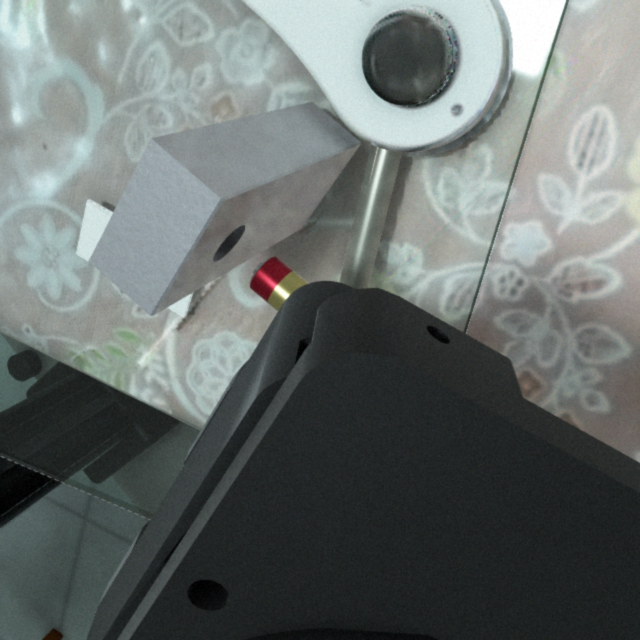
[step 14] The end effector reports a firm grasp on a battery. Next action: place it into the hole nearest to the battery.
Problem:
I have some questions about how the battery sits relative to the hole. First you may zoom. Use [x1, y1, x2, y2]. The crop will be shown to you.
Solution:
[180, 190, 320, 330]
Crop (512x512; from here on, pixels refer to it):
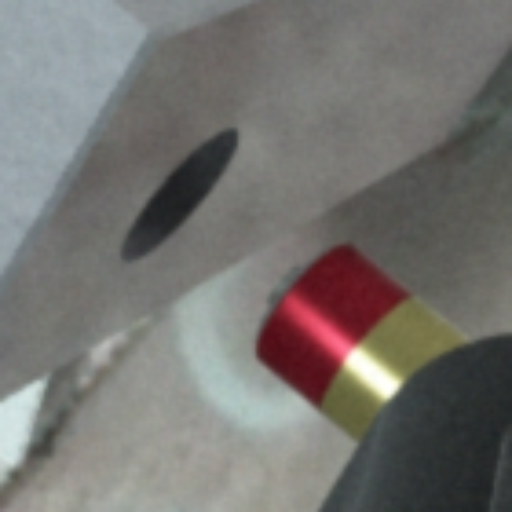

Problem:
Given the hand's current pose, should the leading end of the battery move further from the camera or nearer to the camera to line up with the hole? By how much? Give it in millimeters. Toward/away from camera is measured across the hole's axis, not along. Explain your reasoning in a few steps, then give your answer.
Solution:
Leading end at (284, 284), hole at (180, 195)
Gap along the axis ≈ 8.2 mm
Pushed straight in, it lands at (195, 206)
Its miss has a component of 18.2 px further from the camera
Scale that way ≈ 3.5 px/mm
Offset = 18.2 / 3.5 = 5.2 mm
Answer: 5.2 mm nearer
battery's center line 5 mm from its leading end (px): (339, 330)
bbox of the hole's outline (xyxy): [121, 128, 239, 262]
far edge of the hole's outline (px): (195, 209)
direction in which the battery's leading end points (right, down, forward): [-0.76, -0.63, 0.14]
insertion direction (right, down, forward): [-0.75, -0.65, 0.07]
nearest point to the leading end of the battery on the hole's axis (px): (272, 275)
